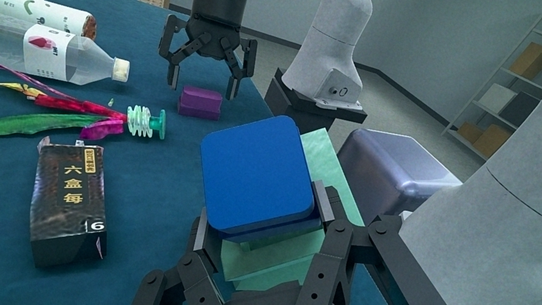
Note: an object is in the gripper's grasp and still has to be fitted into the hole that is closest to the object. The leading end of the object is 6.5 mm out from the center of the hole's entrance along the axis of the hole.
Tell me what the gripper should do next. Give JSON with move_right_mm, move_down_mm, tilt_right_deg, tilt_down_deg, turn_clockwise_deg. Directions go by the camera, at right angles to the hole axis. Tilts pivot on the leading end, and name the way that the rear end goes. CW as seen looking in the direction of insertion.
{"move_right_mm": 1.3, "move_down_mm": 3.1, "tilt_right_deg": 1, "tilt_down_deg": -1, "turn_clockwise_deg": -5}
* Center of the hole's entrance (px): (272, 198)
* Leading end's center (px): (270, 192)
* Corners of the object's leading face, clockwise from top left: (225, 164), (301, 145), (321, 225), (235, 244)
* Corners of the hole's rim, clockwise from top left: (224, 173), (300, 149), (327, 227), (242, 253)
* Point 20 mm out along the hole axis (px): (268, 192)
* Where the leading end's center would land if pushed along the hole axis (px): (271, 194)
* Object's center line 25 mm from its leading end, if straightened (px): (264, 183)
